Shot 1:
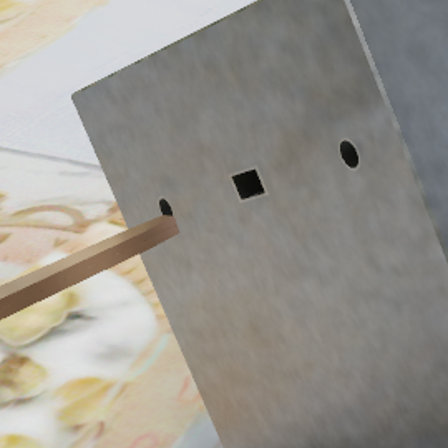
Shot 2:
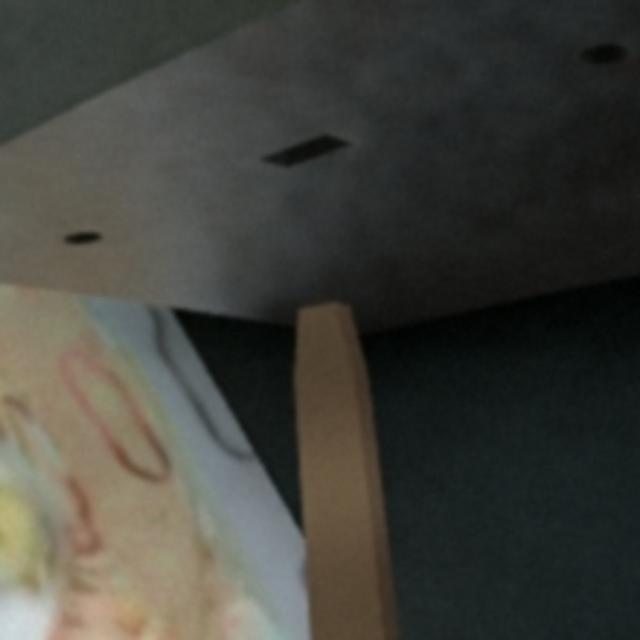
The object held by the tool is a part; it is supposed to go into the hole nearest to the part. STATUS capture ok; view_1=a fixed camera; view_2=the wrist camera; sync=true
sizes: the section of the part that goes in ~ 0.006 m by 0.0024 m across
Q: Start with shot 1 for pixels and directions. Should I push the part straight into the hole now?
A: No. Twist the part 10° counterclockwise, as seen from its tail end. Move the part 0.7 mm up in the image and 0.5 mm toward the camera. Then slide it straight in.
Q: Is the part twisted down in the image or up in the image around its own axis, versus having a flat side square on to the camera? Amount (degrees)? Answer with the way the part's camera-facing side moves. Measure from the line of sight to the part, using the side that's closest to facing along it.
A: Down, 14°
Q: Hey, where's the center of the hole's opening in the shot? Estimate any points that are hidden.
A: (248, 184)
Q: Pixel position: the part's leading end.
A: (171, 224)
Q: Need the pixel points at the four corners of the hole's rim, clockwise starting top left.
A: (231, 176), (255, 168), (265, 193), (241, 200)
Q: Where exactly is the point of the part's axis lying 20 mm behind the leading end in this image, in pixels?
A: (42, 283)
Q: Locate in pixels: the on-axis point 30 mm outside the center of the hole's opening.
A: (61, 265)
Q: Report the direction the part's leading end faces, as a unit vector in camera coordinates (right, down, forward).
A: [0.73, -0.43, 0.54]
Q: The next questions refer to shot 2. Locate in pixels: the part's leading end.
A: (324, 308)
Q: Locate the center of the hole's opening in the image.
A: (305, 151)
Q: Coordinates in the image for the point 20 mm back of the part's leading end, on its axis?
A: (347, 557)
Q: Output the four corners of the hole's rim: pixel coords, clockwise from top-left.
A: (257, 159), (325, 134), (354, 143), (286, 167)
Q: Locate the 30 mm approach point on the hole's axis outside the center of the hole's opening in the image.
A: (343, 517)
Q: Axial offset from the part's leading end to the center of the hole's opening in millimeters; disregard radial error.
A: 13.1 mm
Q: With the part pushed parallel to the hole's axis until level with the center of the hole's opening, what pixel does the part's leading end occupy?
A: (307, 155)
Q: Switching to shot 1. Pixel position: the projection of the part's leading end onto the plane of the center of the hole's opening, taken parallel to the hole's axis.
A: (248, 190)
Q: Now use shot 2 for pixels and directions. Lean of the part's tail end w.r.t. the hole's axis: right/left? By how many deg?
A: 0°
